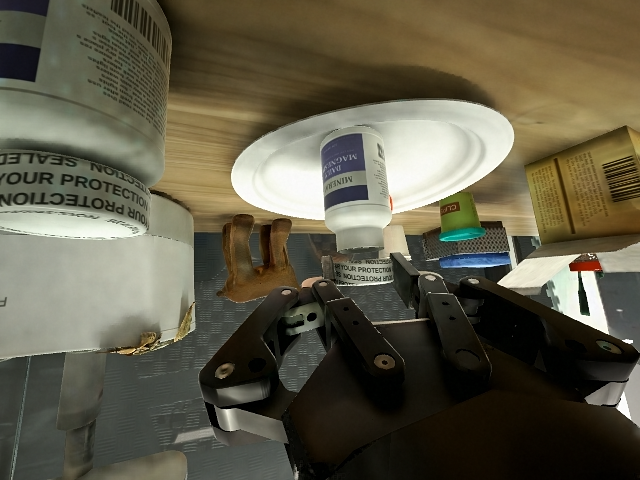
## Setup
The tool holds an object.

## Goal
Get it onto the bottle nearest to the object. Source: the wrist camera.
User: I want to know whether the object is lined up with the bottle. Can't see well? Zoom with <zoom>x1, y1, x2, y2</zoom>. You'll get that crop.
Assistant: <zoom>300, 210, 400, 310</zoom>
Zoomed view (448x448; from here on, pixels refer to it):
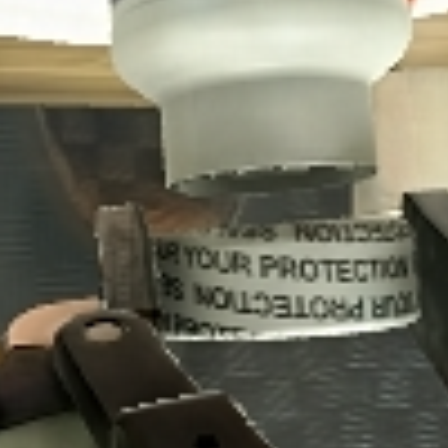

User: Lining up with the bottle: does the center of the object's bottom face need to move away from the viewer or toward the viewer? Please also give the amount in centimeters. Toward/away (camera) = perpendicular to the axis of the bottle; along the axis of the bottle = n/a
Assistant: Can't tell exactly from this view: probably between 0.7 cm toward and 1.5 cm away. I'd look again from closer, or from another side.

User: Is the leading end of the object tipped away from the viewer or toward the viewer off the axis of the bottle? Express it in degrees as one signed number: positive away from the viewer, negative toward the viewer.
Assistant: -4

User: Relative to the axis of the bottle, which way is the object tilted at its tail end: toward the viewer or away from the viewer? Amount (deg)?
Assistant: away, 4°

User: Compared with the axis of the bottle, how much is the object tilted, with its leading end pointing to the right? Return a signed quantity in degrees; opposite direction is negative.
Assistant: 0
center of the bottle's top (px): (271, 182)
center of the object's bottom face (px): (275, 225)
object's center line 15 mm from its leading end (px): (284, 325)
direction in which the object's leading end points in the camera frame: [-0.08, -0.99, 0.11]
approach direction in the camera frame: [-0.06, -0.98, 0.18]
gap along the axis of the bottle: 0.7 cm
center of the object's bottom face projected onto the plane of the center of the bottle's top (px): (271, 181)
